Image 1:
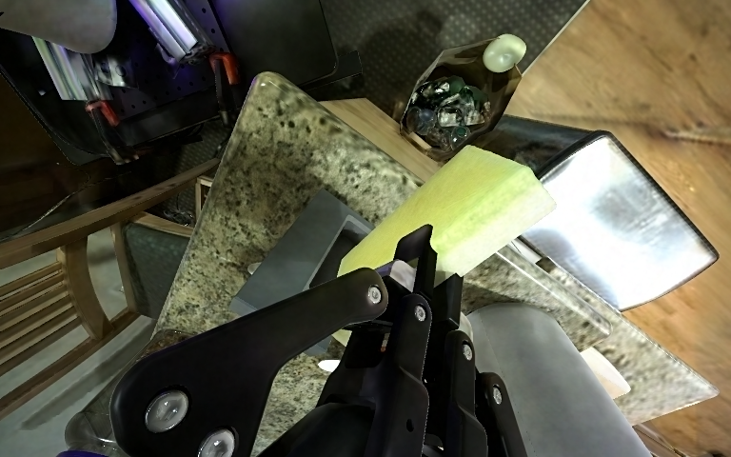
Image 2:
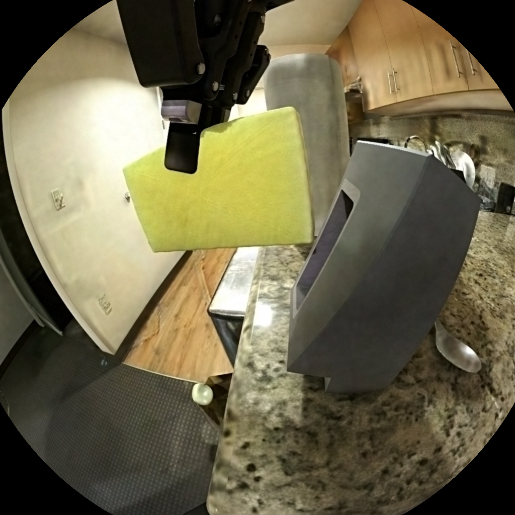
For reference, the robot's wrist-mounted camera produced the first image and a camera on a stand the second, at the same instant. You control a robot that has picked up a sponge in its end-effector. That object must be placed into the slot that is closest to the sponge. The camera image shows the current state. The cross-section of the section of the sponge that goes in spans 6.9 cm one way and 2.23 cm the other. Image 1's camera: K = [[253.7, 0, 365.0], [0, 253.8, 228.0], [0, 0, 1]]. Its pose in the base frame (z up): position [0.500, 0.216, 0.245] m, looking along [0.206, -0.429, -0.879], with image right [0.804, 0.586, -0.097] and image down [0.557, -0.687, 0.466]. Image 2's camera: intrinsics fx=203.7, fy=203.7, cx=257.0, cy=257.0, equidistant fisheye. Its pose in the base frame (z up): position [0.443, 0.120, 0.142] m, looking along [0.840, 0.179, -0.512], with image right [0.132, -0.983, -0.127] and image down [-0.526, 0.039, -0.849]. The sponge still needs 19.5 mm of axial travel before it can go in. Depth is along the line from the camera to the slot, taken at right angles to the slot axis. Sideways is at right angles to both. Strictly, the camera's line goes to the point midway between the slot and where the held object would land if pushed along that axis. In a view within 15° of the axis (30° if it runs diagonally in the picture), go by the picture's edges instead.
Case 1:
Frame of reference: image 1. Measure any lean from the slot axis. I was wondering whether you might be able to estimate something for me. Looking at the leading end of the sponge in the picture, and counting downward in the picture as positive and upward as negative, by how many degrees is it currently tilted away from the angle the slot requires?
+5°

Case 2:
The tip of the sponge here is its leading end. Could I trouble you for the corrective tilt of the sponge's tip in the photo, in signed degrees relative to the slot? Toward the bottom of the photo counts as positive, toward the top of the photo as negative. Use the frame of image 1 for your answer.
-5°

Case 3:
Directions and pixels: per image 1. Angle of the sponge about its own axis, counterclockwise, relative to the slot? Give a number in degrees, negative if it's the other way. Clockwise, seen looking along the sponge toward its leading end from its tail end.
0

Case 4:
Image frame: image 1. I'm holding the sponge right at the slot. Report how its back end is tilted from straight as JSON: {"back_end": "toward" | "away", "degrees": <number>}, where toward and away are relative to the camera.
{"back_end": "away", "degrees": 27}

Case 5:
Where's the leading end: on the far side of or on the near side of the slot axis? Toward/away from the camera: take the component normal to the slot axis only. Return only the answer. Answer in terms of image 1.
Near side

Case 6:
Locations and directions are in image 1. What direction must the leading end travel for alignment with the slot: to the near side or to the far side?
Far side

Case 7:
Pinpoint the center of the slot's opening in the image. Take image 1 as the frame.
(343, 258)

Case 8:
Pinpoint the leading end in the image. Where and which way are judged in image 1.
(345, 299)

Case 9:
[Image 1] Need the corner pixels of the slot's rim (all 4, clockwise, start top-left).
(348, 219), (370, 236), (337, 307), (307, 287)

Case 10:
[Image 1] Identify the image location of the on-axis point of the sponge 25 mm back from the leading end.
(372, 276)

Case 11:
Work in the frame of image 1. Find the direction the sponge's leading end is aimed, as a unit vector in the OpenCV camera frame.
[-0.69, 0.64, 0.33]

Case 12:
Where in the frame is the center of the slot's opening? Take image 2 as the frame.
(319, 254)

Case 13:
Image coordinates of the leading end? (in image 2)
(309, 175)

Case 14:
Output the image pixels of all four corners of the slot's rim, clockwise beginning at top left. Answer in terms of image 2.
(341, 188), (354, 203), (296, 312), (296, 285)

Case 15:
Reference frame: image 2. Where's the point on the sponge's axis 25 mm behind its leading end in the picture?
(262, 180)

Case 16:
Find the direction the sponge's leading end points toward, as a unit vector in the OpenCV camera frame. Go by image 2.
[0.95, -0.03, -0.32]

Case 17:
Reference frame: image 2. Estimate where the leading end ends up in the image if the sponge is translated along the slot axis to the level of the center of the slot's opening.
(344, 188)

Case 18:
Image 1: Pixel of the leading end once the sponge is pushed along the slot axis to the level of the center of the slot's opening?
(332, 306)
